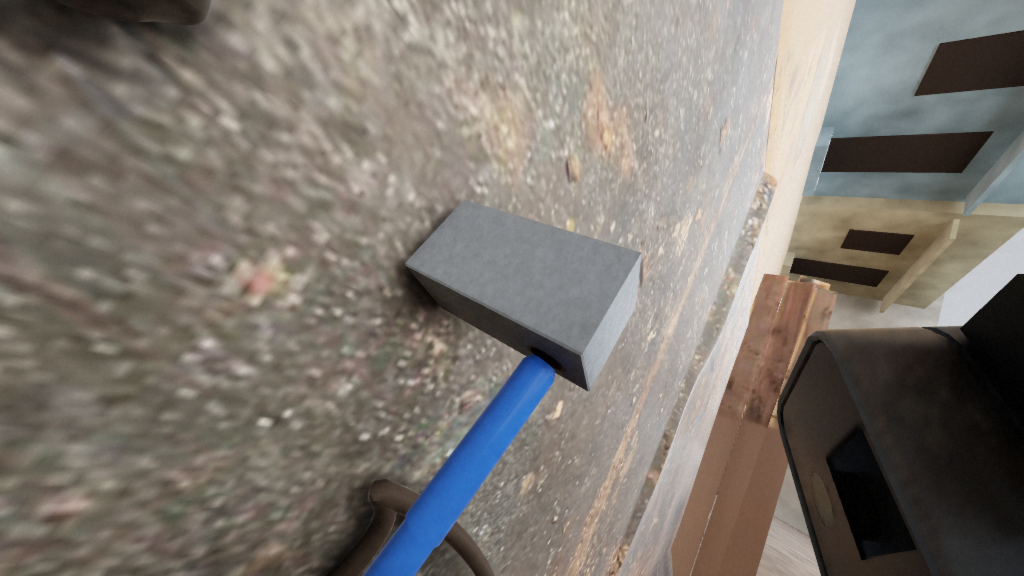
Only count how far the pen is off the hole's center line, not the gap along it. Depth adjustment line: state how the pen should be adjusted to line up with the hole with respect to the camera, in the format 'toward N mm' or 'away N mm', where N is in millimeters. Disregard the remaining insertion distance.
away 4 mm

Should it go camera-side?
No.

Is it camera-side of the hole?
Yes.

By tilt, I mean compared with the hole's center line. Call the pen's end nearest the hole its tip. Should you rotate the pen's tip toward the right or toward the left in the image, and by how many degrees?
Toward the left, 4°
